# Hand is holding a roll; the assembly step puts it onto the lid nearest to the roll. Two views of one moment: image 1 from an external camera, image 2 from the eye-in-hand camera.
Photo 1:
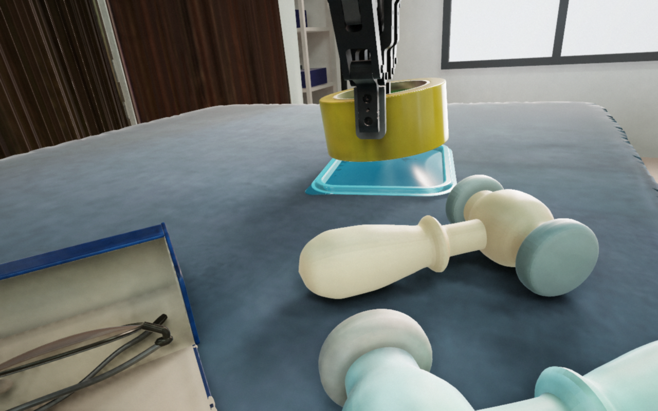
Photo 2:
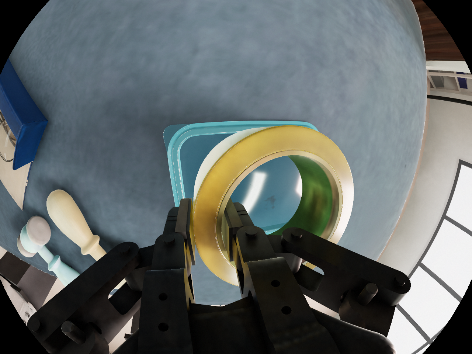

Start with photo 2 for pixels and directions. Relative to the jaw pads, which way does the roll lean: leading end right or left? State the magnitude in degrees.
0°
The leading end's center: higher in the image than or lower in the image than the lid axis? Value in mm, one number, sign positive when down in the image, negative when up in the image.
-0.4
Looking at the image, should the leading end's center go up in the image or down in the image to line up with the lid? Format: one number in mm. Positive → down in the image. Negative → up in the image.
0.4
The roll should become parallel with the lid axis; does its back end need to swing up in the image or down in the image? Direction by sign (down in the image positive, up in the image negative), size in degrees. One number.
5
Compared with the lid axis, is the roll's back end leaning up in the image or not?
yes
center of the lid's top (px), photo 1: (387, 161)
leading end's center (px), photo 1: (386, 143)
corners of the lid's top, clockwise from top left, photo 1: (344, 143), (448, 142), (454, 189), (308, 187)
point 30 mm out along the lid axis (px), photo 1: (387, 129)
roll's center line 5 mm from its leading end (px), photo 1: (386, 138)
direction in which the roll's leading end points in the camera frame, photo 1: [0.17, 0.91, 0.37]
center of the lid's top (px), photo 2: (256, 188)
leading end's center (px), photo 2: (261, 195)
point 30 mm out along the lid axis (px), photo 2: (268, 203)
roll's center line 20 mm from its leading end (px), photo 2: (270, 205)
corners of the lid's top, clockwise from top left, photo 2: (167, 130), (323, 125), (311, 224), (187, 247)
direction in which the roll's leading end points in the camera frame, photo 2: [-0.20, -0.23, 0.95]
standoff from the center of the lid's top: 17.1 mm
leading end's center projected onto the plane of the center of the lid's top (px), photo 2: (254, 188)
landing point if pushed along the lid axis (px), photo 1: (386, 161)
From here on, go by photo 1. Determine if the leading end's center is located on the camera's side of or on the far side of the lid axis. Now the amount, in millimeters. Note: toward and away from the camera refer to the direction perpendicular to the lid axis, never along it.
1.2 mm to the camera's side
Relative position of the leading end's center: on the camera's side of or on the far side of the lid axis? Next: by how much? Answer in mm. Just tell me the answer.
1.2 mm to the camera's side
